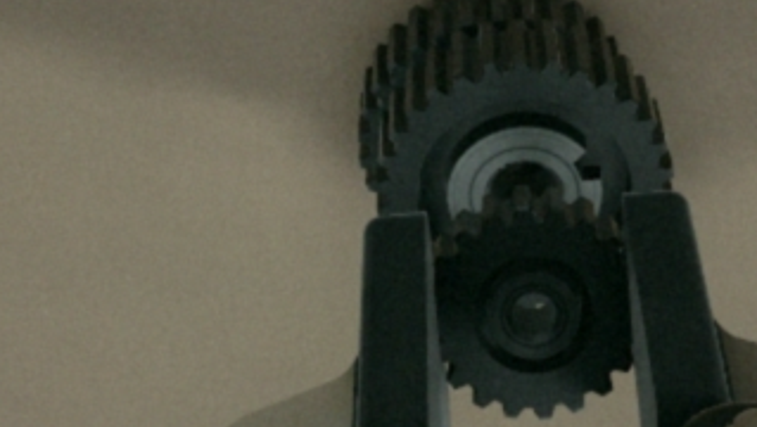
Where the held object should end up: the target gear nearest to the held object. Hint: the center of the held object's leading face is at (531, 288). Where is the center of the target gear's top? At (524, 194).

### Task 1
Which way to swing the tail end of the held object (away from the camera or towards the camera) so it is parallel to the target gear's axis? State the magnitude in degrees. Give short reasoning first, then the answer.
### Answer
If it were straight, the held object would be seen about 34° from end-on
It's seen about 16° from end-on
Its tail end leans 34 - 16 = 18° towards the camera, so its leading end points away from the camera
So: 18 degrees away

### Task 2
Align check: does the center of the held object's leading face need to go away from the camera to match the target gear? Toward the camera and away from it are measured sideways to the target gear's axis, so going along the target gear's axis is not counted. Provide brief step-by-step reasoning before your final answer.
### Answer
Leading end at (531, 288), target gear at (524, 194)
Gap along the axis ≈ 13.4 mm
Pushed straight on, it lands at (525, 220)
Its miss has a component of 26.1 px away from the camera
Scale that way ≈ 7.79 px/mm
Offset = 26.1 / 7.79 = 3.4 mm
So: No

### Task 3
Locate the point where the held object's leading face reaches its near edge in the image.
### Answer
(522, 183)

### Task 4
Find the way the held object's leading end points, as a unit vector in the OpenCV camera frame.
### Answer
[0.06, -0.25, 0.97]
